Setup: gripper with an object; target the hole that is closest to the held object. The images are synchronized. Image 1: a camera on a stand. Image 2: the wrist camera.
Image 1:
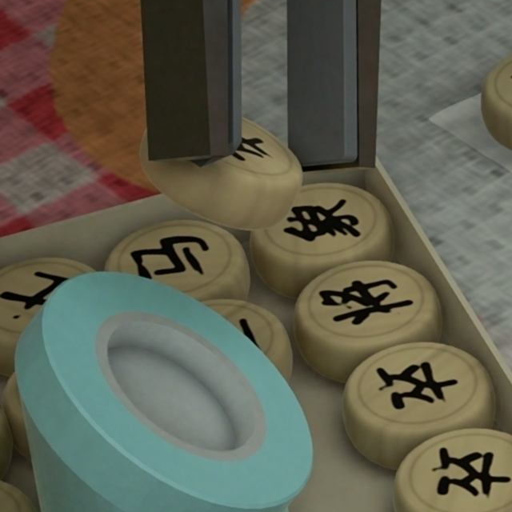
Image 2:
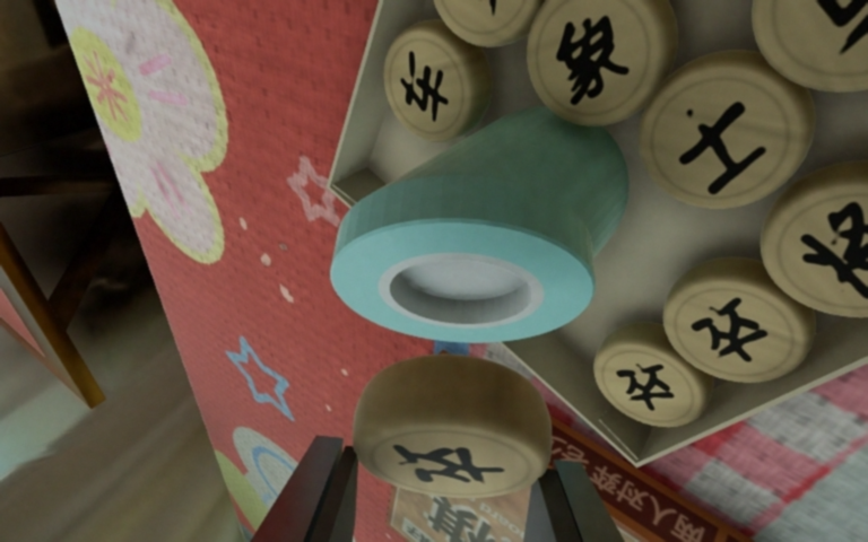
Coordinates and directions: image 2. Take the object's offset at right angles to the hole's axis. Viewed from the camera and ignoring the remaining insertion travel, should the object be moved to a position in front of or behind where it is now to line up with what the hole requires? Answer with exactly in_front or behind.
behind

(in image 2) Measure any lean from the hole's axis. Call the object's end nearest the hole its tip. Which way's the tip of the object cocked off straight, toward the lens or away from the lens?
Away

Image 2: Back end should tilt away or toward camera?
away

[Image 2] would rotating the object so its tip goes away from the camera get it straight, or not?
no
